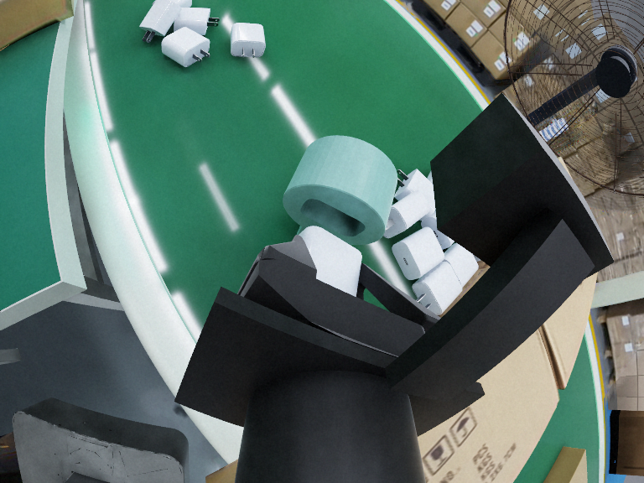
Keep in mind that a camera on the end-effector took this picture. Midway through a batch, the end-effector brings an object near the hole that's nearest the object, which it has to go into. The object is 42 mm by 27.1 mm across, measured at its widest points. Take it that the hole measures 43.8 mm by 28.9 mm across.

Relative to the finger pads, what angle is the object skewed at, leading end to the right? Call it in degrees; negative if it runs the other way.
0
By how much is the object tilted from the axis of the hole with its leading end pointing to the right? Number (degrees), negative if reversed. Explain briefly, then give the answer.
Leading end at (328, 248)
20 mm back along its center line: (322, 274)
If it were straight, that would be at (318, 276)
The difference has a component of 2.7 px to the right
At about 1.67 px/mm, that's 2.7 / 1.67 = 1.6 mm
Its rear end leans asin(1.6 / 20) = 5° that way, so its leading end points to the left
Answer: -5
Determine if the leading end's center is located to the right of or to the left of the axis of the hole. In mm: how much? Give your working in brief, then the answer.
Leading end at (328, 248), hole at (332, 219)
Gap along the axis ≈ 21.5 mm
Pushed straight in, it lands at (338, 219)
Its miss has a component of 6.4 px to the right
Scale that way ≈ 1.5 px/mm
Offset = 6.4 / 1.5 = 4.3 mm
Answer: right, 4.3 mm
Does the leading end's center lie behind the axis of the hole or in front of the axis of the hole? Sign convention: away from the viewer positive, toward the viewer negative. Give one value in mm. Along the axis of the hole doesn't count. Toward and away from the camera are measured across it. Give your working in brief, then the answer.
Leading end at (328, 248), hole at (332, 219)
Gap along the axis ≈ 21.5 mm
Pushed straight in, it lands at (338, 219)
Its miss has a component of 1.4 px toward the viewer
Scale that way ≈ 0.69 px/mm
Offset = 1.4 / 0.69 = 2.0 mm
Answer: -2.0
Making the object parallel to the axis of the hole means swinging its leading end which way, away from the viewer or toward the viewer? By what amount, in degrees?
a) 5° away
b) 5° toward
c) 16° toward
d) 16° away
c
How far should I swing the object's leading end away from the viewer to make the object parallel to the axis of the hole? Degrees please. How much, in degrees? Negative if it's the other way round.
-16
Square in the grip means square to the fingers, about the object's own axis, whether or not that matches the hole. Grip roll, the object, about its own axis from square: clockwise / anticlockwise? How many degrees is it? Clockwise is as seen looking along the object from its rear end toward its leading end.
clockwise, 5°
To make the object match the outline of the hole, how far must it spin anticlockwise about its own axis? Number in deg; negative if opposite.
7
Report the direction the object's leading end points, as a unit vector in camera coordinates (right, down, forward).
[0.20, -0.75, 0.63]
